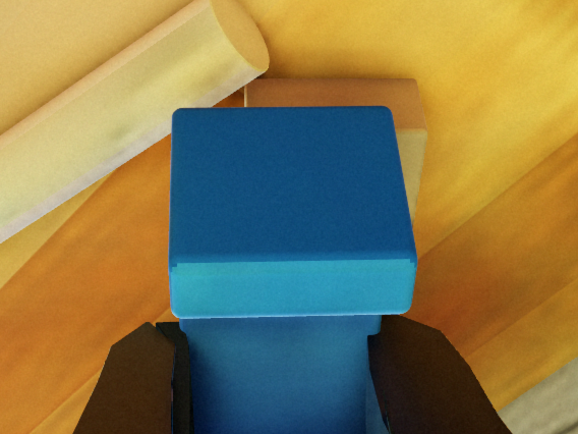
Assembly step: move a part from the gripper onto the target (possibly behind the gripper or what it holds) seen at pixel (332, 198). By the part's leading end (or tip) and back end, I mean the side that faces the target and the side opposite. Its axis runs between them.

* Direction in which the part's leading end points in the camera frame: [-0.06, -0.71, 0.70]
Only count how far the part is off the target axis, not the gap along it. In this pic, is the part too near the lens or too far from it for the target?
Too near
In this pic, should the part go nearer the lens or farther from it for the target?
Farther
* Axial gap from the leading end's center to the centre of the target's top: 0.0238 m
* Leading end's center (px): (277, 261)
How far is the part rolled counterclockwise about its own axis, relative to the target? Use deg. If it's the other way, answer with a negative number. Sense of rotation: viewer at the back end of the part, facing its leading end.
0
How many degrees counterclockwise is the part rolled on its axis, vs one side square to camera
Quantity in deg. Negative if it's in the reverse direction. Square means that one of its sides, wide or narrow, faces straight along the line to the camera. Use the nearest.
-4
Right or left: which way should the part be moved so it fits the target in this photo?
right
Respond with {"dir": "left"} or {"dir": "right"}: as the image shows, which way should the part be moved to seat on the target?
{"dir": "right"}
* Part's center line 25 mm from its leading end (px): (286, 395)
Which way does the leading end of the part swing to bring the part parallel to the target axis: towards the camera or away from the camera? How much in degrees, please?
0°
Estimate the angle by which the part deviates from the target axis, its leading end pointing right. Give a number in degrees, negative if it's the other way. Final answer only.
0
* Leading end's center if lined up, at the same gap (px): (345, 303)
